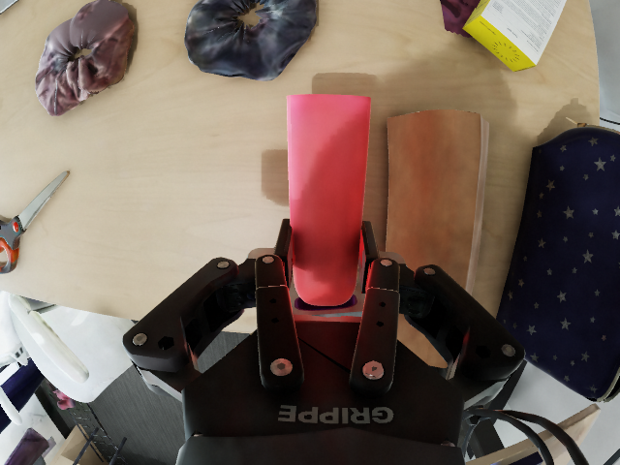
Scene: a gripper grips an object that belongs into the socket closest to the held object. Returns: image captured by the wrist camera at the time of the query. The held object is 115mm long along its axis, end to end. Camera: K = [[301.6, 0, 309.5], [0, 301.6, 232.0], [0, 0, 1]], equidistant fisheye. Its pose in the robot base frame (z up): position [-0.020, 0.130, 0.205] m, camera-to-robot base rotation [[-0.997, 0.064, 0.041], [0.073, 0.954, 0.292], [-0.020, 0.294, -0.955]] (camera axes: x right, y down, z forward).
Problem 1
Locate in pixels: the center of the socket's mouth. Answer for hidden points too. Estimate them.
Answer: (325, 301)

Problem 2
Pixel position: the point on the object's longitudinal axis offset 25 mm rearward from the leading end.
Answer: (326, 264)

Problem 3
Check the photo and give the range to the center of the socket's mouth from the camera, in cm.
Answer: 19.0 cm

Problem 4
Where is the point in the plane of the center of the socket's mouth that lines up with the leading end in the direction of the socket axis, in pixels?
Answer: (325, 306)

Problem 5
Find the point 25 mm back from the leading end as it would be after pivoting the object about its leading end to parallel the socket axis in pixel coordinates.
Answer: (322, 263)

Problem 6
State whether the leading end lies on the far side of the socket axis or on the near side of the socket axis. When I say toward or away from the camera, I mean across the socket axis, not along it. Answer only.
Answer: Near side

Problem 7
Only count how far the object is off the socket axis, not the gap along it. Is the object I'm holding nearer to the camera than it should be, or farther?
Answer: It's nearer than it should be.

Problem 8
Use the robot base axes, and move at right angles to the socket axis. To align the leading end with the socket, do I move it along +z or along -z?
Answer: -z

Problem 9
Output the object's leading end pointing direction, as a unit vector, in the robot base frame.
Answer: [0.08, 1.00, -0.05]

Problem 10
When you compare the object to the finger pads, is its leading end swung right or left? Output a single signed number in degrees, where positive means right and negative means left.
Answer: 0.8

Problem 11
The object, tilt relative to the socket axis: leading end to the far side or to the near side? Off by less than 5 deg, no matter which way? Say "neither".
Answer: neither

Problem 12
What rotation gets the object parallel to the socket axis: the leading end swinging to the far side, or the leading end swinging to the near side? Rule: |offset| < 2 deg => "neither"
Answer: Near side

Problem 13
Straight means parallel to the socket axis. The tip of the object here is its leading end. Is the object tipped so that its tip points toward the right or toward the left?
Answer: Its tip points toward the left.

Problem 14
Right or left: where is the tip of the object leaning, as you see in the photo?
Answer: left

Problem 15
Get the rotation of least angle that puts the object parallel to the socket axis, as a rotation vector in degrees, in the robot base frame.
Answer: [3, 0, 5]
